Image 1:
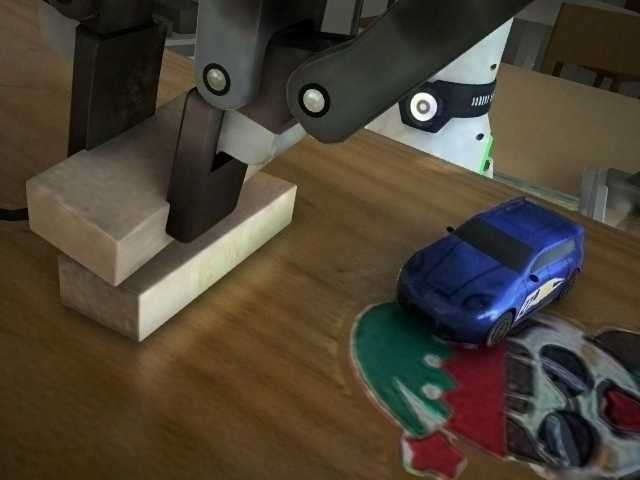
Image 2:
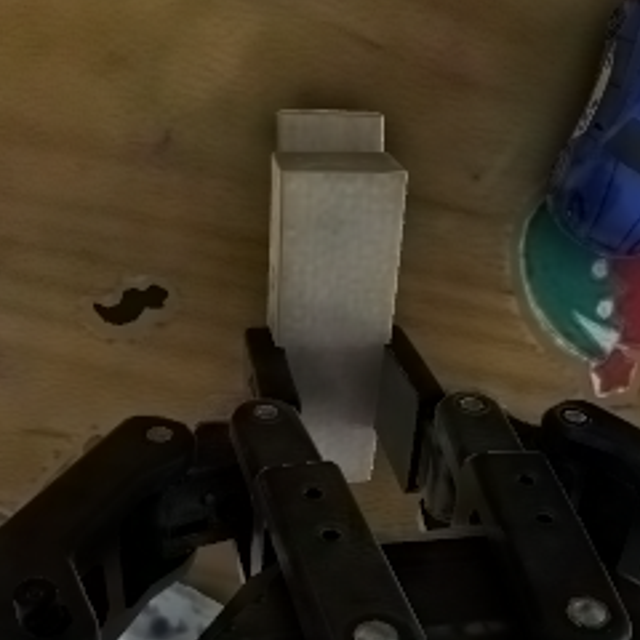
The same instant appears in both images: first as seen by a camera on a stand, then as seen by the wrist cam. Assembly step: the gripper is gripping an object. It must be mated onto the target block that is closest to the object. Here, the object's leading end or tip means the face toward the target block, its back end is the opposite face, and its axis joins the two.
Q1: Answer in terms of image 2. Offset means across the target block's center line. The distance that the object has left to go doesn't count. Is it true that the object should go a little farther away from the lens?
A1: No

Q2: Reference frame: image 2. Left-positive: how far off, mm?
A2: 0.9 mm

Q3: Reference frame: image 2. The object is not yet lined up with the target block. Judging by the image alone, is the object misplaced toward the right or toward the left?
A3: Toward the left

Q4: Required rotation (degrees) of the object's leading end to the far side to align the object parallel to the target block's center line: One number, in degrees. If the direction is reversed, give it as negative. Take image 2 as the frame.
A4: +10

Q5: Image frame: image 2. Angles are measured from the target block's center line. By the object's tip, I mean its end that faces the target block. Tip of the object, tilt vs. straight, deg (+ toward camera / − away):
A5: 10°

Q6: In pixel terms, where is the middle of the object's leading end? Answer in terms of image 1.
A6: (182, 179)

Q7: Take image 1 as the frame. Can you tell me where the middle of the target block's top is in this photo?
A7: (196, 214)

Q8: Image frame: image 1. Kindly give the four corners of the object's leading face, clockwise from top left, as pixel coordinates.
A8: (28, 229), (228, 103), (295, 142), (115, 288)

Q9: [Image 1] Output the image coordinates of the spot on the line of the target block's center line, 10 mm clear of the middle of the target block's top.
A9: (198, 182)

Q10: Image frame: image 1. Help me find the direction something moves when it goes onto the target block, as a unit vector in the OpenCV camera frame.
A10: [-0.17, 0.84, 0.51]

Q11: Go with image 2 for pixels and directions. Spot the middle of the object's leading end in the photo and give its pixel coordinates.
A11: (321, 313)

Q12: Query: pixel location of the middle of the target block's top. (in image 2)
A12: (326, 272)

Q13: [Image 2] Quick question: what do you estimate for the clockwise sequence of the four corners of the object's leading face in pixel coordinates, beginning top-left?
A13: (271, 150), (388, 151), (358, 445), (261, 450)

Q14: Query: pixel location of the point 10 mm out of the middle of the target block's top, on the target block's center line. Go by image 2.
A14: (326, 283)

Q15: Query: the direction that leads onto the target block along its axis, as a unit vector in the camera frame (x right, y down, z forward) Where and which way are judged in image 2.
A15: [0.20, -0.32, 0.93]

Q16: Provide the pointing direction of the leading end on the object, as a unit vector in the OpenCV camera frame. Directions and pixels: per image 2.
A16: [-0.01, -0.48, 0.88]

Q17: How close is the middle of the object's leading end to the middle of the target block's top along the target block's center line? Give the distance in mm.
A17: 12.9 mm

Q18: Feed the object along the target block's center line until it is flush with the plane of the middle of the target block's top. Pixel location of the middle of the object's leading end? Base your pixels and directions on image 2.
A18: (322, 297)

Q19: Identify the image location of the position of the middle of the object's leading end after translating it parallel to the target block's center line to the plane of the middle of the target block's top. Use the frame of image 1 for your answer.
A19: (179, 221)

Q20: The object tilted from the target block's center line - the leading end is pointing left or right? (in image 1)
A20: left

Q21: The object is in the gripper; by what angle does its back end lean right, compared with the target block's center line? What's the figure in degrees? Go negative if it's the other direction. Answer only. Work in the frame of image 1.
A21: +4
